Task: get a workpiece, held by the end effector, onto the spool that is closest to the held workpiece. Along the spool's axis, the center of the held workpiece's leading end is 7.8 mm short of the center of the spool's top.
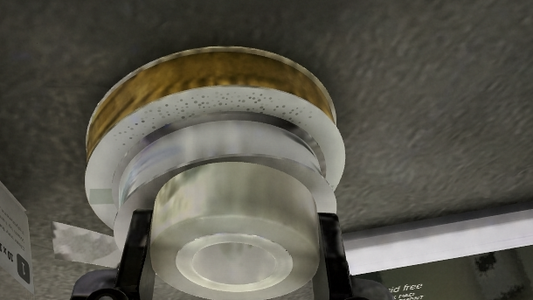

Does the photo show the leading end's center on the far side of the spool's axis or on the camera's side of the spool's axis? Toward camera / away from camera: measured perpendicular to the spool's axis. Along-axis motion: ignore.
camera's side
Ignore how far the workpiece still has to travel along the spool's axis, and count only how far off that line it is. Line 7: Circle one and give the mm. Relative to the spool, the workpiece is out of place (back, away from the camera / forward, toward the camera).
Forward, toward the camera, 21.7 mm
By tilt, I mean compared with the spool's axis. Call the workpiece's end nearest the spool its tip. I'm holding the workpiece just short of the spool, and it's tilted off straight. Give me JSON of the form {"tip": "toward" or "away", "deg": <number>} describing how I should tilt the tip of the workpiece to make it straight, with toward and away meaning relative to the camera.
{"tip": "toward", "deg": 2}
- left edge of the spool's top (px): [116, 245]
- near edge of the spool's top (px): [215, 158]
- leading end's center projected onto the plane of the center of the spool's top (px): [229, 194]
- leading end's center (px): [232, 213]
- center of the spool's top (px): [226, 229]
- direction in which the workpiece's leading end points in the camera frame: [0.03, -0.85, 0.52]
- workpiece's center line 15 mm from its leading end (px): [230, 252]
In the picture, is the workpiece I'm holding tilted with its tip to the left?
No
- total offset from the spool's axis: 2.19 cm
